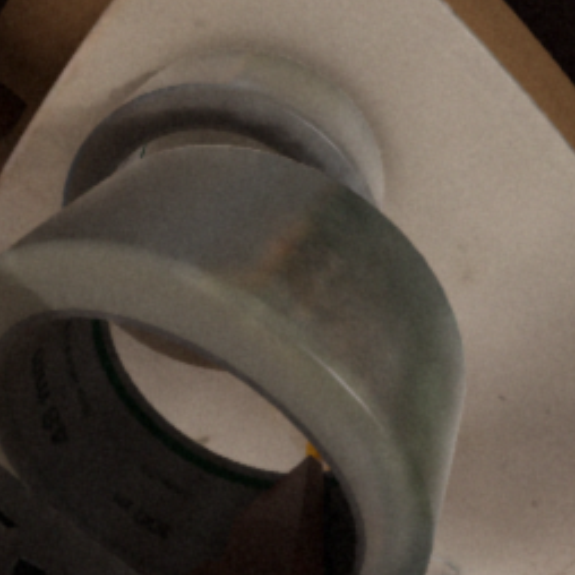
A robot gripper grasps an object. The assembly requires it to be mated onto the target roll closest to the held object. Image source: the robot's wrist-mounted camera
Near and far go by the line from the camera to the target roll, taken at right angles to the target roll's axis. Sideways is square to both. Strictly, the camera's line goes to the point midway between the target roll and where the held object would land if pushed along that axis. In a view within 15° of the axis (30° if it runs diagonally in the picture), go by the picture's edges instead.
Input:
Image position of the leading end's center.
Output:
(245, 356)

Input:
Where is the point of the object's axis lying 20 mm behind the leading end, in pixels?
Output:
(210, 408)

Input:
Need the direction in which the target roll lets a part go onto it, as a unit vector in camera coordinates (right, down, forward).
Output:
[0.07, -0.63, 0.78]

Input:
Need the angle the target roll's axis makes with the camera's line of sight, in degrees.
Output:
34

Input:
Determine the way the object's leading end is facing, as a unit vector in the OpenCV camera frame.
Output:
[0.27, -0.56, 0.78]

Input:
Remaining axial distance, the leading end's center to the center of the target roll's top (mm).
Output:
49 mm

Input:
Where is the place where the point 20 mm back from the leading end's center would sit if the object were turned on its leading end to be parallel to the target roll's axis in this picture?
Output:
(229, 414)

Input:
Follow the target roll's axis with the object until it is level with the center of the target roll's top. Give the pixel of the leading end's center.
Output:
(275, 252)

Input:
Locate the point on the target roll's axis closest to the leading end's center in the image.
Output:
(168, 348)

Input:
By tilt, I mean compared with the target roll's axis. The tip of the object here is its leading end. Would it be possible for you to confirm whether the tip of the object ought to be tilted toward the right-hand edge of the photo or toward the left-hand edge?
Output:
It ought to be tilted toward the left-hand edge.
